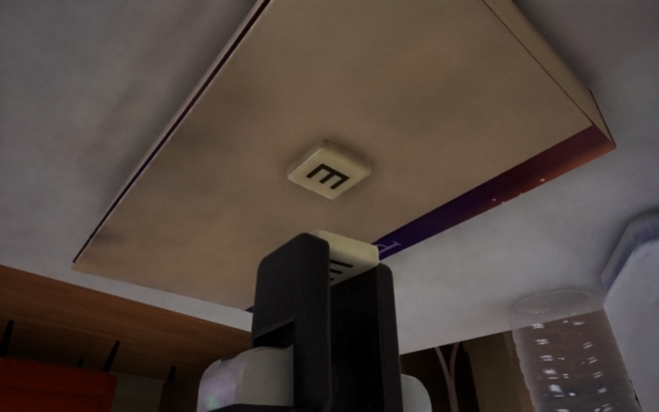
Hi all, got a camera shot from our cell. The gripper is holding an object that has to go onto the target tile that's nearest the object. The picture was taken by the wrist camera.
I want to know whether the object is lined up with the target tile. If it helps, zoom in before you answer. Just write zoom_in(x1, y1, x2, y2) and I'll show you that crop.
zoom_in(210, 120, 430, 340)
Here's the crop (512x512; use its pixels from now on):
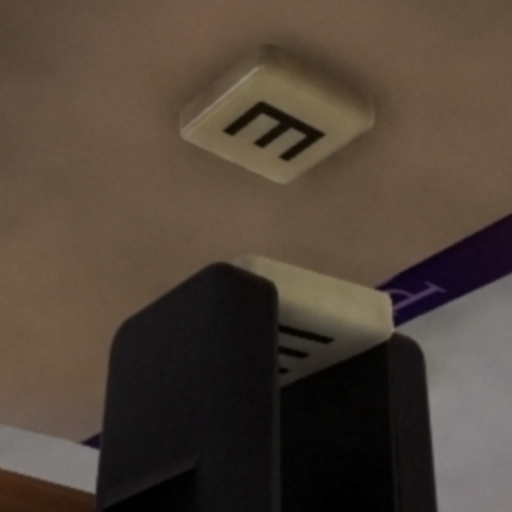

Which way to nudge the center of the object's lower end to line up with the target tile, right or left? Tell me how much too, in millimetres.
0.2 mm right

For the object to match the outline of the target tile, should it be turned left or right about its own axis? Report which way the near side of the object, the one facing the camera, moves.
right

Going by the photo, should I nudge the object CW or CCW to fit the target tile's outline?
Nudge it 10° CW.

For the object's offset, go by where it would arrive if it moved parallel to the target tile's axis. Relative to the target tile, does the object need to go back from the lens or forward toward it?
Back from the lens, 3.4 mm.

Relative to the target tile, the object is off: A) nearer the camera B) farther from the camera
A

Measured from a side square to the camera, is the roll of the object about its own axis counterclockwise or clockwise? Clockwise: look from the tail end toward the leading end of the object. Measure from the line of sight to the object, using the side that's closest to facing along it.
clockwise
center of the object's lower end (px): (277, 308)
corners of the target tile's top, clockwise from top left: (173, 138), (266, 62), (381, 125), (285, 189)
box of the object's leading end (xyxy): [164, 249, 397, 357]
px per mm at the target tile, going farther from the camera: 4.6
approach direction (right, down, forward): [-0.01, -0.84, 0.55]
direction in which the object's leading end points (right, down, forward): [0.00, -0.84, 0.55]
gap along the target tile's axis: 27.7 mm
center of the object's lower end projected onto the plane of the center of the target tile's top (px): (274, 115)
